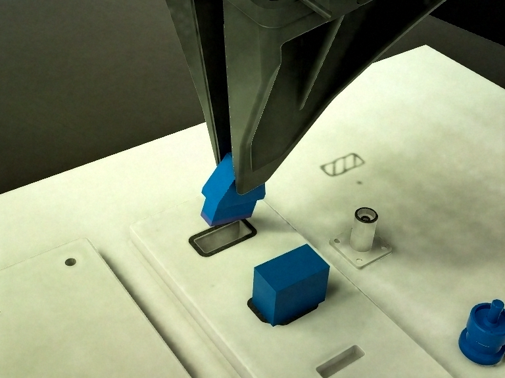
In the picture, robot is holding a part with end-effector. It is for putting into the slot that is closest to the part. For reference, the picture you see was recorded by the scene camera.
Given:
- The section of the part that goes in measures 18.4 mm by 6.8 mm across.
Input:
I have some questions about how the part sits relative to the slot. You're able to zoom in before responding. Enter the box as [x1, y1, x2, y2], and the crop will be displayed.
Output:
[160, 160, 270, 270]
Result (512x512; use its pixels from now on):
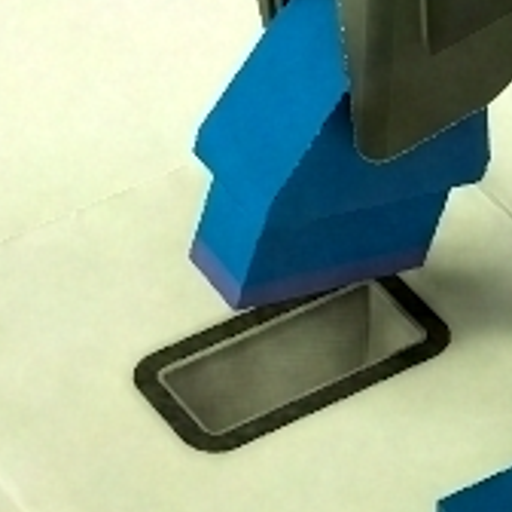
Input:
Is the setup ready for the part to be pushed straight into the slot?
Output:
Not yet. Swing the part's upper end 14° left and 4° closer to the camera, pivoting on its leading end. Shift the part 0.9 mm left and 3.6 mm closer to the camera. Then push it straight in.
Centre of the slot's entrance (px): [293, 354]
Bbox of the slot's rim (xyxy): [160, 280, 424, 432]
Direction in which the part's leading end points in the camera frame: [-0.28, 0.78, 0.56]
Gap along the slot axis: 6.4 mm
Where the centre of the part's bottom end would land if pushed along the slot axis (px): [305, 323]
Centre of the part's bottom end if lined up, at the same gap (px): [294, 293]
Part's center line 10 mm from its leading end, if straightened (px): [309, 162]
